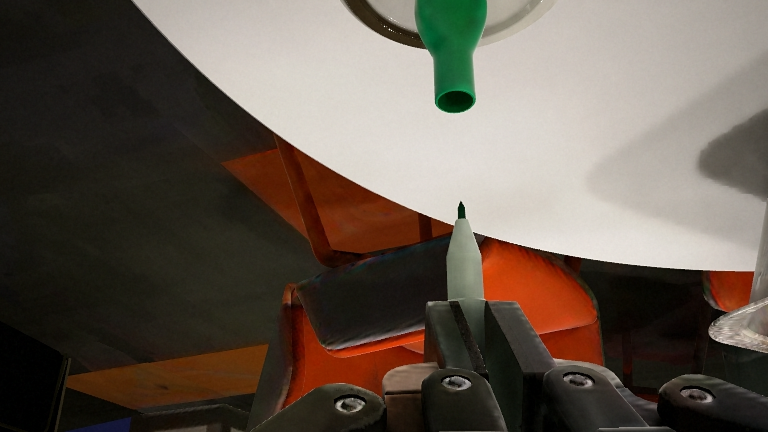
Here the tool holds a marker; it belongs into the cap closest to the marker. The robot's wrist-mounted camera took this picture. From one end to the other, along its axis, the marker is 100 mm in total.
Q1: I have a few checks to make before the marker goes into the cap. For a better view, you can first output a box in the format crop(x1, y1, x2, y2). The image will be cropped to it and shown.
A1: crop(350, 60, 610, 320)
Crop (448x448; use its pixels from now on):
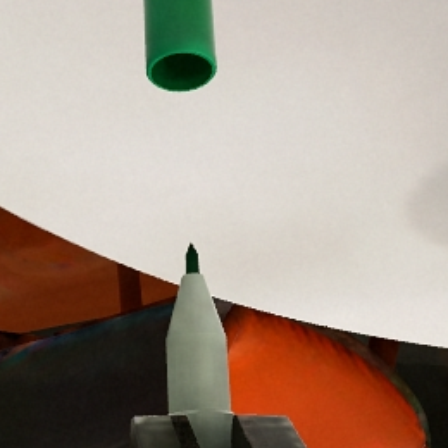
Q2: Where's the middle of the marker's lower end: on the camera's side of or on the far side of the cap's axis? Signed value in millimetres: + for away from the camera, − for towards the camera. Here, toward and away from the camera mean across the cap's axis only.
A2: 0
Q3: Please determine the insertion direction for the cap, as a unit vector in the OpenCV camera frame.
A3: [0.00, -0.88, 0.48]
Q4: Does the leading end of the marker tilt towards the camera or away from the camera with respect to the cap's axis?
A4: towards
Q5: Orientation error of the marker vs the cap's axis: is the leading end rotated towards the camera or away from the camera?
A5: towards
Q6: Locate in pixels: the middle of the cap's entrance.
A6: [181, 72]
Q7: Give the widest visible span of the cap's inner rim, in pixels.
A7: 61 px
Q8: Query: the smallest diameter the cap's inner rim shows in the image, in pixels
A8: 37 px
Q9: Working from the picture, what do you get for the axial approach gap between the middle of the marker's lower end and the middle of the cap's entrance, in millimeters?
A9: 30 mm
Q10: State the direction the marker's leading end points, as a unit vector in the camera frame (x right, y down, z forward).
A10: [-0.02, -0.97, 0.25]
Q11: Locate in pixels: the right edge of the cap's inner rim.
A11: [212, 69]
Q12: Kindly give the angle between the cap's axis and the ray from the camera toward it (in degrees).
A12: 53°
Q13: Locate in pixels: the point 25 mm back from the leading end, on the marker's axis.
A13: [200, 417]
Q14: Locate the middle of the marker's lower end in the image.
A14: [190, 241]
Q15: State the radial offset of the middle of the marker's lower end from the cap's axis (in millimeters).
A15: 0 mm
